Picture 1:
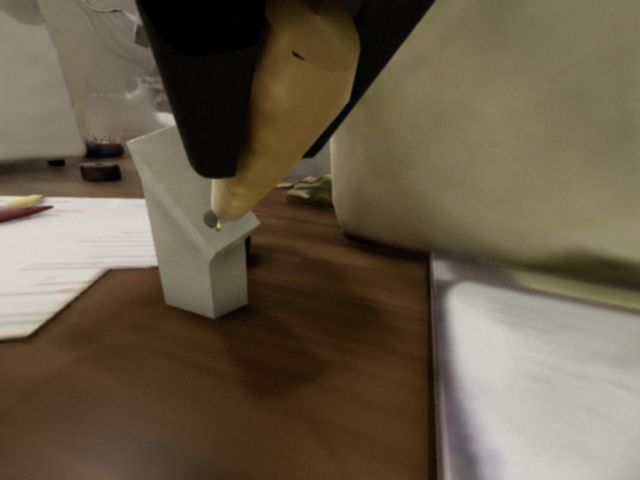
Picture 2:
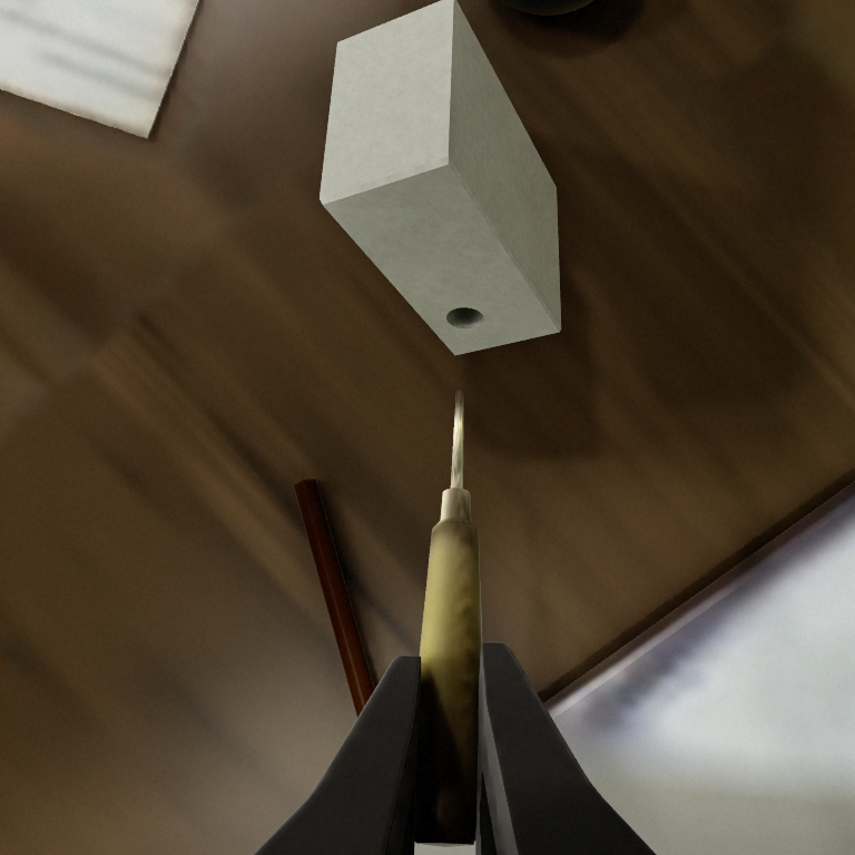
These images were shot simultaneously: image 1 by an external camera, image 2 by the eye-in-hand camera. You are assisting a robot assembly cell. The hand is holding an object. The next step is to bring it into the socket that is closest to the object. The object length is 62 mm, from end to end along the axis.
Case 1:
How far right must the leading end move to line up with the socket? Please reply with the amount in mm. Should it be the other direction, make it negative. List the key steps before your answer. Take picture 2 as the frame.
Leading end at x=460, y=388, socket at x=465, y=318
Gap along the axis ≈ 8.8 mm
Pushed straight in, it lands at x=461, y=338
Its miss has a component of 3.3 px left
Scale that way ≈ 6.68 px/mm
Offset = 3.3 / 6.68 = 0.5 mm
Answer: +0.5
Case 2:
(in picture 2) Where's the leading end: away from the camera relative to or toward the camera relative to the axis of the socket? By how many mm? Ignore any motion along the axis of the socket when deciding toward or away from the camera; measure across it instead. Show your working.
Picture 2: leading end at x=460, y=388, socket at x=465, y=318
Picture 1: leading end at x=217, y=230, socket at x=213, y=218
Let g be the gap along the axis, d the offset away from picture 2's camera, and s the offset to the right in picture 2
s ≈ -0.5 mm
In picture 2 it looks 10.4 mm out along the axis: 0.83 g + 0.55 d = 10.4
In picture 1 it looks -2.5 mm out along the axis: 0.28 g - 0.86 d + 0.43 s = -2.5
Solving: g = 8.9 mm, d = 5.5 mm
Answer: 5.5 mm away
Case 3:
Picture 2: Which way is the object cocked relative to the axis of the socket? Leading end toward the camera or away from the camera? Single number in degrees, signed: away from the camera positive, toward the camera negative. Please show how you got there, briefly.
If it were straight, the object would be seen about 61° from end-on
It's seen about 62° from end-on
Its back end leans 62 - 61 = 1° away from the camera, so its leading end points toward the camera
Answer: -1
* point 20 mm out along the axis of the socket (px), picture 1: x=220, y=196
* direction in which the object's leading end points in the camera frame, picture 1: [-0.45, 0.18, 0.88]
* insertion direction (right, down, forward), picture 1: [-0.45, 0.19, 0.87]
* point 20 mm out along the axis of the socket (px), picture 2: x=462, y=440
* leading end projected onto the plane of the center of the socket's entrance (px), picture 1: x=214, y=236
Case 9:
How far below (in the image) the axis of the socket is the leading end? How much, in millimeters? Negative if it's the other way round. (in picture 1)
+5.5
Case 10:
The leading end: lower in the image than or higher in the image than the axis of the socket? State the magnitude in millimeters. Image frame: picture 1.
5.5 mm lower
